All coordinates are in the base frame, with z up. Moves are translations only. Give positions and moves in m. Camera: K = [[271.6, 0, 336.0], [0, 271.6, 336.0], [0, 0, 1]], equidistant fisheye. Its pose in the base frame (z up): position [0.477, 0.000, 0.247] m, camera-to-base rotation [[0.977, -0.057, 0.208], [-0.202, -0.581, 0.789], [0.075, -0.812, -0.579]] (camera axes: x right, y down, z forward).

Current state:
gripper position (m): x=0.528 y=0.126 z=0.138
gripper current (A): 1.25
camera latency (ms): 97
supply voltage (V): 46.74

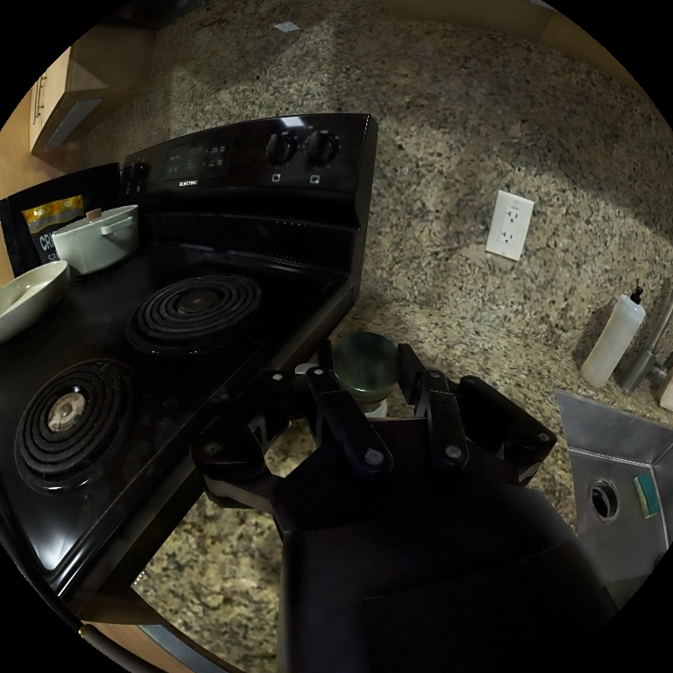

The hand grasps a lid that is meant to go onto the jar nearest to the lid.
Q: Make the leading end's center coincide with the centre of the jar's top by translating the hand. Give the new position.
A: x=0.528 y=0.126 z=0.120
